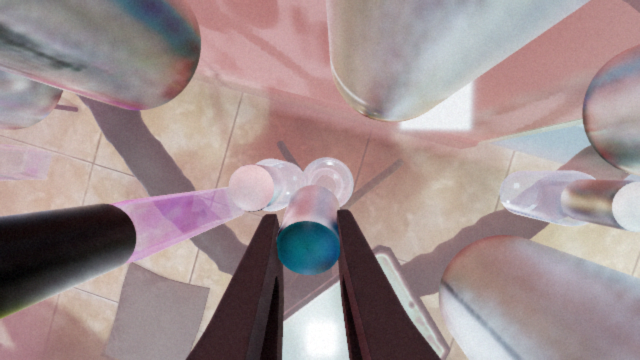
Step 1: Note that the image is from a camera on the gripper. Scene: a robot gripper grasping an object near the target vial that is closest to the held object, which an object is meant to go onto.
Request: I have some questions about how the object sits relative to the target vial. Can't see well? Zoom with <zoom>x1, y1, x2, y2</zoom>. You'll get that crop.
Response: <zoom>240, 130, 360, 250</zoom>
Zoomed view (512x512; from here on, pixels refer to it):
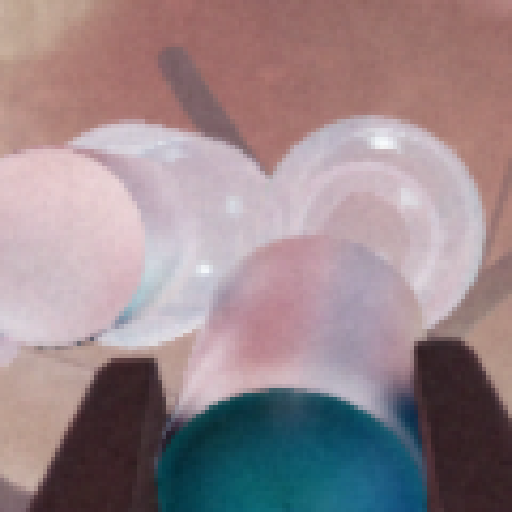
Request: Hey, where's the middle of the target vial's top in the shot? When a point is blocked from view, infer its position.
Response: (362, 240)
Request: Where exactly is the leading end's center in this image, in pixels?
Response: (315, 336)
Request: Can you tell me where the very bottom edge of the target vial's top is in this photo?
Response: (362, 310)
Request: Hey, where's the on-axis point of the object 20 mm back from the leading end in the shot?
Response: (291, 491)
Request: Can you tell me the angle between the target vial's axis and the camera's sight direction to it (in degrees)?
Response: 4°
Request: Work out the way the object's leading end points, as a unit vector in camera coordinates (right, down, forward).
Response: [0.05, -0.37, 0.93]
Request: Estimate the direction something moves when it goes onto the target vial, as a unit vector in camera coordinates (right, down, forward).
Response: [0.06, -0.03, 1.00]
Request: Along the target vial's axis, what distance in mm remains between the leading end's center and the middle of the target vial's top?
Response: Unclear when looking along the axis: probably 10 to 22 mm. A look from the side would help.
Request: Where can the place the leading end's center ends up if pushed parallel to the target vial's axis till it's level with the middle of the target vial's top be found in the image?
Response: (331, 311)
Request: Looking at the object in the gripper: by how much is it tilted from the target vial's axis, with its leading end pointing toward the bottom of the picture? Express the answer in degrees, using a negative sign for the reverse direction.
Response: -20
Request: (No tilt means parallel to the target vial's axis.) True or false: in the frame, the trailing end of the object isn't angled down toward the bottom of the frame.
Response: False
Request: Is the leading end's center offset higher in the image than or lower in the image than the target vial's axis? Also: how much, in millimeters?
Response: Lower, 6.4 mm
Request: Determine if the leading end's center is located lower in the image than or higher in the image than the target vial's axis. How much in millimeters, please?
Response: Lower, 6.4 mm
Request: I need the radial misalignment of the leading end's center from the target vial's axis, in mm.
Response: 6.9 mm
